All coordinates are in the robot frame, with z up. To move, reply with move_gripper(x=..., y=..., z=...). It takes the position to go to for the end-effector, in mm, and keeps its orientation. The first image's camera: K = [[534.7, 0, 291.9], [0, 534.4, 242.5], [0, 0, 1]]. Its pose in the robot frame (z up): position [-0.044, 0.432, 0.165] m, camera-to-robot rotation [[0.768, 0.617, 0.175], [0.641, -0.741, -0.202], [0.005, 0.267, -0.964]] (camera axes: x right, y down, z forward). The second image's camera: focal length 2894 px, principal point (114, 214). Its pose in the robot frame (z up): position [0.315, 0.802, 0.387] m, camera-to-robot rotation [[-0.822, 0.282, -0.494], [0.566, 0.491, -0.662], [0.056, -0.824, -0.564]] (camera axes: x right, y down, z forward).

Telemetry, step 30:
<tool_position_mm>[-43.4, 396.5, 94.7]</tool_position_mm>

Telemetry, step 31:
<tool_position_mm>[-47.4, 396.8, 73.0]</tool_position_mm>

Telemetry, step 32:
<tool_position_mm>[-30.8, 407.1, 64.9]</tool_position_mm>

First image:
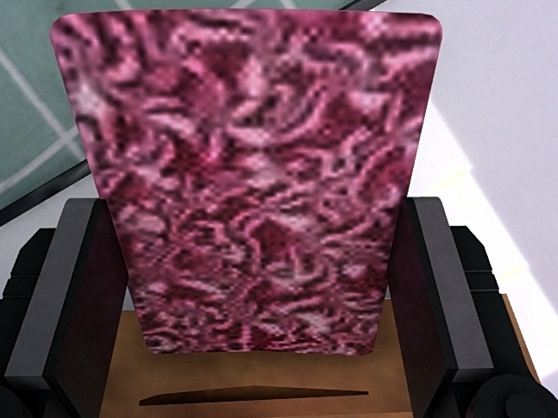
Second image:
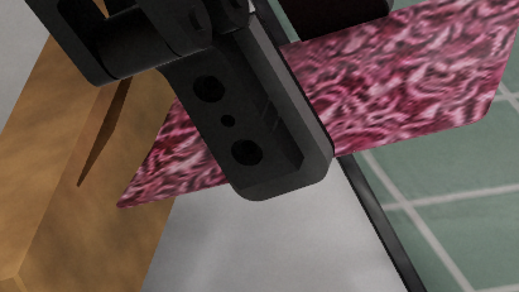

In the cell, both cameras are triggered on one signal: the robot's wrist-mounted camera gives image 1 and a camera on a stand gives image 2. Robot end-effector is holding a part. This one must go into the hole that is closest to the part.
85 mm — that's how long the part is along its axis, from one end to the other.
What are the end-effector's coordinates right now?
[-30.8, 407.1, 64.9]
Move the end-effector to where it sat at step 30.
move_gripper(x=-43.4, y=396.5, z=94.7)
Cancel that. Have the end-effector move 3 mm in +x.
move_gripper(x=-27.8, y=407.1, z=64.9)
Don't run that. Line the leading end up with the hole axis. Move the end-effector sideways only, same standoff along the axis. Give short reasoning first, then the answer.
Now at [-30.8, 407.1, 64.9]
Move by [0.4, -4.3, 6.0]
x: -30.8 + 0.4 = -30.4
y: 407.1 - 4.3 = 402.8
z: 64.9 + 6.0 = 70.9
Answer: move_gripper(x=-30.4, y=402.8, z=70.9)
